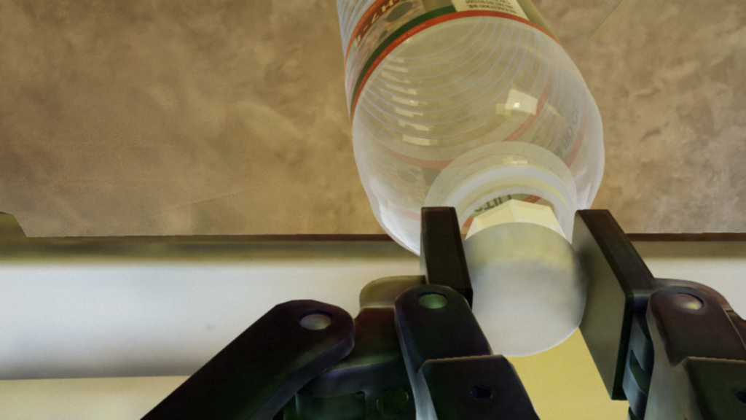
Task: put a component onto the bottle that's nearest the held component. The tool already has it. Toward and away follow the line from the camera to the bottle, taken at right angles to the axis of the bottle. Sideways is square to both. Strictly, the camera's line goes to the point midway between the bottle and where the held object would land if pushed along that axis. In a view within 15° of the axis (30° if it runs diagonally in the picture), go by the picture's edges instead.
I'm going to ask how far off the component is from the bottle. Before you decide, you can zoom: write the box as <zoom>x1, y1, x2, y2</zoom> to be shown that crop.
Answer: <zoom>430, 160, 660, 390</zoom>
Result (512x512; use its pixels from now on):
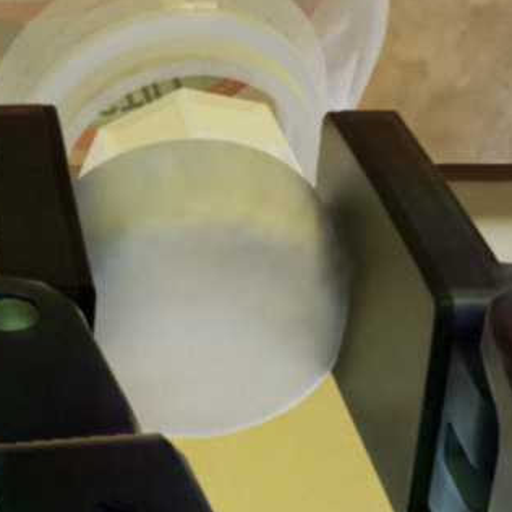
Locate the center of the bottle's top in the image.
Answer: (201, 228)
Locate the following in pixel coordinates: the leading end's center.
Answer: (182, 259)
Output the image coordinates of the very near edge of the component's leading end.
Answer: (139, 143)
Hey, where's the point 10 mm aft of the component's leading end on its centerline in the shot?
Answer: (196, 328)
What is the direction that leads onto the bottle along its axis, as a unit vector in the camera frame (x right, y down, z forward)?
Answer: [-0.08, -0.56, 0.82]
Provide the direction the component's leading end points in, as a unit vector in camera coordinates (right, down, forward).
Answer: [0.01, -0.56, 0.83]
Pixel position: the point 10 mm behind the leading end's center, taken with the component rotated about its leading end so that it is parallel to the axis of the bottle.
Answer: (207, 329)
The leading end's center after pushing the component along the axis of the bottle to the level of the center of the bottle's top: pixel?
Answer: (173, 235)
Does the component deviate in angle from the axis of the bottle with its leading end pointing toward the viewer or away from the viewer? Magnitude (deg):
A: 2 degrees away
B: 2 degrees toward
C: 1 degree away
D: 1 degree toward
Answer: A
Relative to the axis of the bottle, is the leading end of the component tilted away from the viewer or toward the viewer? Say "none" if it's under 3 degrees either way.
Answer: none
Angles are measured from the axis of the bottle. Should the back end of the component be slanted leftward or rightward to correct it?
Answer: It should be slanted rightward.
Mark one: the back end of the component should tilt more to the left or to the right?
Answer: right
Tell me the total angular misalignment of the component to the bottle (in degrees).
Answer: 6
